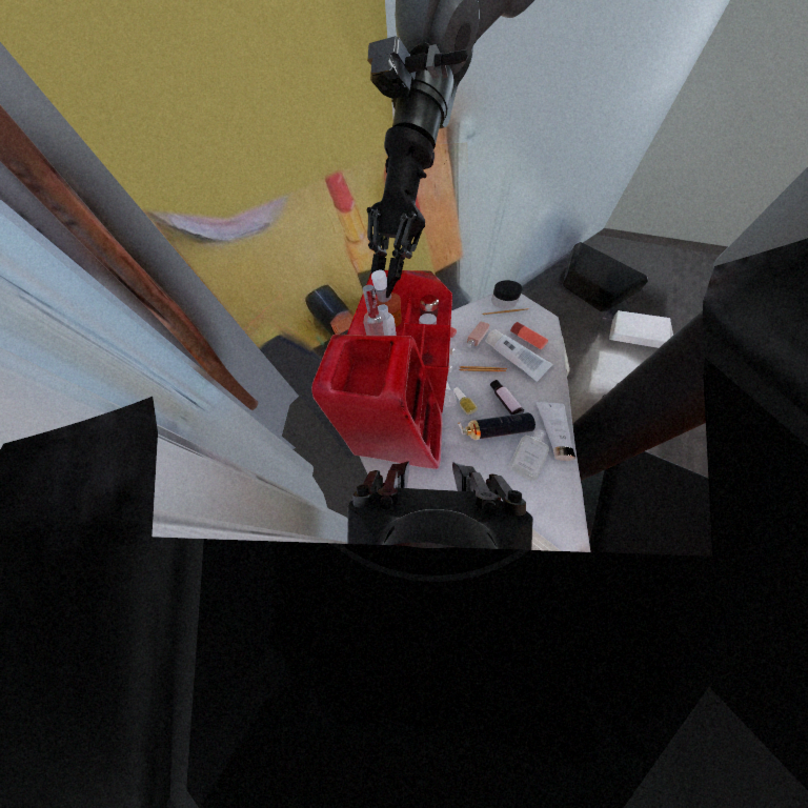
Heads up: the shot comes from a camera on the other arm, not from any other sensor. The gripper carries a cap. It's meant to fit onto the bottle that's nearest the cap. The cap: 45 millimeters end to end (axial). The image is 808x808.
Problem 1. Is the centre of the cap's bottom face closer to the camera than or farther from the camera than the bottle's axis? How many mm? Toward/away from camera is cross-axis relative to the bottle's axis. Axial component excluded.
Hard to tell from this view: somewhere between 3.0 mm closer and 11.0 mm farther. I'd look again from closer, or from another side.
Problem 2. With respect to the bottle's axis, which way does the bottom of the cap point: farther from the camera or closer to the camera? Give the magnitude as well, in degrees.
farther, 3.3°
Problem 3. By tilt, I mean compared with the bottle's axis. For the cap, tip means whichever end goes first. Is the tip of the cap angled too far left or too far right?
Too far right
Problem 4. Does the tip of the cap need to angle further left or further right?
Further left
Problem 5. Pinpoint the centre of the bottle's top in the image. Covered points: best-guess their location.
(382, 307)
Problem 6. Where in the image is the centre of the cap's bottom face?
(384, 297)
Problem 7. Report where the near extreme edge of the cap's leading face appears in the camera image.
(385, 302)
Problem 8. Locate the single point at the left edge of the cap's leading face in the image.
(378, 299)
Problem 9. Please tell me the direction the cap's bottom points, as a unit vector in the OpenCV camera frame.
[0.18, 0.47, 0.86]
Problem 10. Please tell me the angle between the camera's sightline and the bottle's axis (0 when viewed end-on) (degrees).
55.8°
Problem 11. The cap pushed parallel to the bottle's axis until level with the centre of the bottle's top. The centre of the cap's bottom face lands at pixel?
(386, 305)
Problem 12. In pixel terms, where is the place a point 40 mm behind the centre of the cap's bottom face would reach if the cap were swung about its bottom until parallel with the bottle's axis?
(381, 275)
